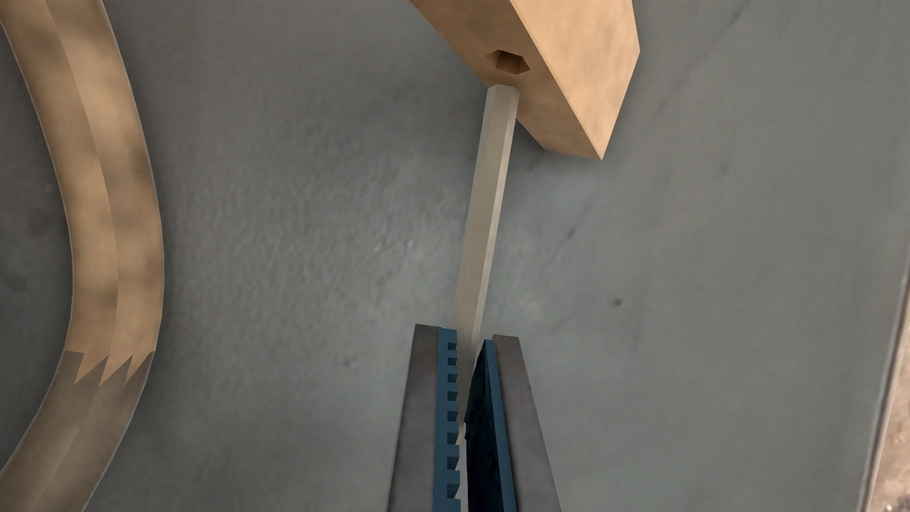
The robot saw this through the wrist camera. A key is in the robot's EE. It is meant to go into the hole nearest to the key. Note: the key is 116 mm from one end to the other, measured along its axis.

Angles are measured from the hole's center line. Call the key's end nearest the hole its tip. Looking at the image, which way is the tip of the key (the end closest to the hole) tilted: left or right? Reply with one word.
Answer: left
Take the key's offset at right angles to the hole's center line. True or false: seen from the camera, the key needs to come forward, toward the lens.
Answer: True
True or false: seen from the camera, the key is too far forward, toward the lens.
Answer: False
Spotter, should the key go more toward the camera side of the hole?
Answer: Yes
